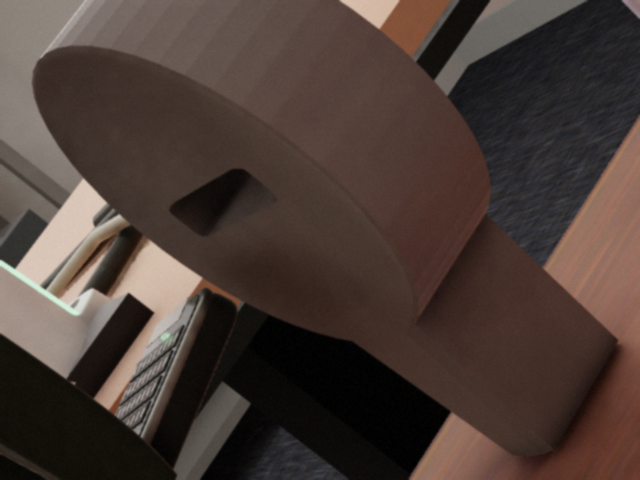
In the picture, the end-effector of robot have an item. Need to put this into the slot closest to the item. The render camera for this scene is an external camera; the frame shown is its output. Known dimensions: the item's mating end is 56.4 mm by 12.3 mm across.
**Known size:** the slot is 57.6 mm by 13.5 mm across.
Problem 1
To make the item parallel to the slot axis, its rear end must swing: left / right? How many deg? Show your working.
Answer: Leading end at [196, 312]
30 mm back along its center line: [155, 412]
If it were straight, that would be at [134, 402]
The difference has a component of 22.3 px right
At about 3.82 px/mm, that's 22.3 / 3.82 = 5.8 mm
Its rear end leans asin(5.8 / 30) = 11° that way, so its leading end points left
Answer: Left, 11 degrees
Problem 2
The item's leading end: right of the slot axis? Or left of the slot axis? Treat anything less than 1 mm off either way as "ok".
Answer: Right
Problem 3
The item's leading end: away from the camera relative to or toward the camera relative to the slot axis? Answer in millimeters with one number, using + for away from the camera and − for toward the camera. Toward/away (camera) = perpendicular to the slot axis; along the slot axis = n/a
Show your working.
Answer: Leading end at [196, 312], slot at [220, 203]
Gap along the axis ≈ 18.5 mm
Pushed straight in, it lands at [233, 259]
Its miss has a component of 37.5 px away from the camera
Scale that way ≈ 1.3 px/mm
Offset = 37.5 / 1.3 = 28.8 mm
Answer: +28.8
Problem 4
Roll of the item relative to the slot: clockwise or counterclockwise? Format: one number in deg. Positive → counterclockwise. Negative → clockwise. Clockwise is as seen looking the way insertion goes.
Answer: +6
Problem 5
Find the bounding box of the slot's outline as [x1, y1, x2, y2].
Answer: [170, 168, 274, 236]
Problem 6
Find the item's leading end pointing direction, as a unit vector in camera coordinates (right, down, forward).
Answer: [0.34, -0.85, 0.40]
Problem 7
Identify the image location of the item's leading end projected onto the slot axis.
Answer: [180, 259]
